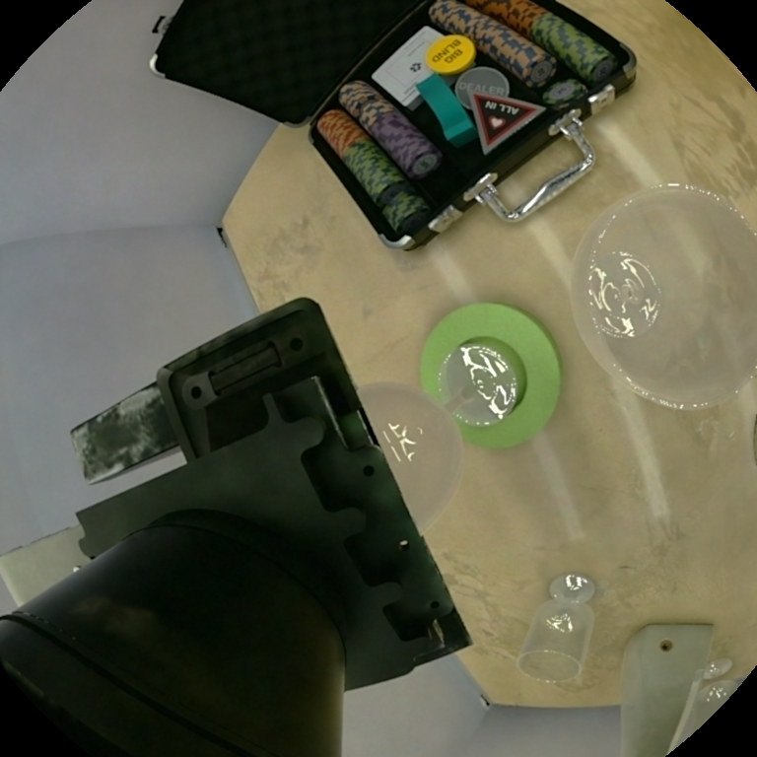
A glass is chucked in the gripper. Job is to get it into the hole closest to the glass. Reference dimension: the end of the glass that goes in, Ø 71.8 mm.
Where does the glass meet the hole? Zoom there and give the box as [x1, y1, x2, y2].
[350, 250, 620, 520]
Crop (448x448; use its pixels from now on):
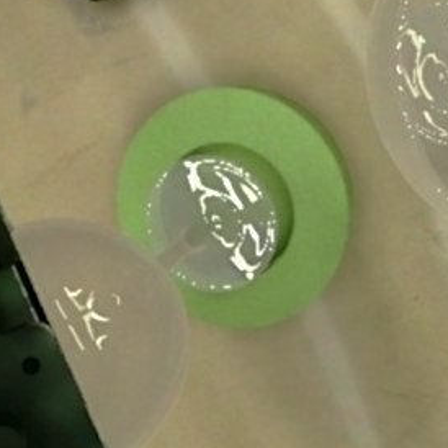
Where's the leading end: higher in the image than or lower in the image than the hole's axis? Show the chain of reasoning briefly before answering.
Leading end at [209, 224], hole at [224, 213]
Gap along the axis ≈ 7.1 mm
Pushed straight in, it lands at [214, 220]
Its miss has a component of 8.6 px down in the image
Scale that way ≈ 1.85 px/mm
Offset = 8.6 / 1.85 = 4.6 mm
=> lower
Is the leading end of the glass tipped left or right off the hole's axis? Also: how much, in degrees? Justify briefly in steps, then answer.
Leading end at [209, 224]
50 mm back along its center line: [173, 255]
If it were straight, that would be at [171, 253]
The difference has a component of 2.6 px right
At about 2.16 px/mm, that's 2.6 / 2.16 = 1.2 mm
Its back end leans asin(1.2 / 50) = 1° that way, so its leading end points left
=> left, 1 degree
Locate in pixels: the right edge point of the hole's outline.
[293, 227]
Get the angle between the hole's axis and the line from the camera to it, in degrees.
23 degrees
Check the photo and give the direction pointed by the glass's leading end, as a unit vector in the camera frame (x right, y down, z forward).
[0.57, -0.25, 0.78]
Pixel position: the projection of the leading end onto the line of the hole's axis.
[220, 217]
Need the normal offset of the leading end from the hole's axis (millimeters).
7.0 mm
